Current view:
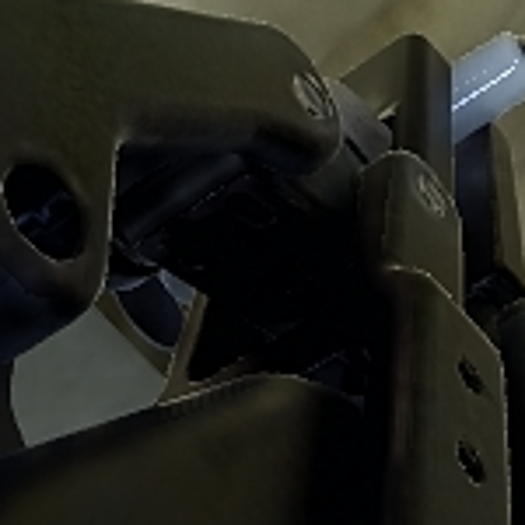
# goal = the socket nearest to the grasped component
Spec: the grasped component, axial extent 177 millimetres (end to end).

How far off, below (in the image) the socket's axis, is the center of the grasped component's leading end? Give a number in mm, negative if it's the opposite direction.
-0.5

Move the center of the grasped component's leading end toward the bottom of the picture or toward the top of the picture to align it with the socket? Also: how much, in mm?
down, 0.5 mm

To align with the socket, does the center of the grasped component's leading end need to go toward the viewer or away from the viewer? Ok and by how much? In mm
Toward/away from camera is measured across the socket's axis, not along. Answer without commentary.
toward, 5.5 mm

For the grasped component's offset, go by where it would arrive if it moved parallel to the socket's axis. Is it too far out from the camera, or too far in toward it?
Too far out from the camera, 5.5 mm.

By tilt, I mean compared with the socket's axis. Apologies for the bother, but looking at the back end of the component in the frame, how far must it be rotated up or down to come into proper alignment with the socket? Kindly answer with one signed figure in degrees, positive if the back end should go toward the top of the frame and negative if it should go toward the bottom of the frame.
+5°

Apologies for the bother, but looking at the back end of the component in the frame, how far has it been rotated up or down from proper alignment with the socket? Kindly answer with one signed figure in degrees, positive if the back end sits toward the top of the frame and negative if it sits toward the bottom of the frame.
-5°

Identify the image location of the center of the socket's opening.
x=150, y=303

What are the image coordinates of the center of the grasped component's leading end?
x=169, y=284

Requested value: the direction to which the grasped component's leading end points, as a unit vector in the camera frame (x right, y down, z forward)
[-0.78, 0.53, 0.34]

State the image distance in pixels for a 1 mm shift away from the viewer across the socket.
3.6

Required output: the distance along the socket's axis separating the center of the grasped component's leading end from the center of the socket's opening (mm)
1.3 mm

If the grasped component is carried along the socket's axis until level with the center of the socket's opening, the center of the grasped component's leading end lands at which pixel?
x=163, y=289
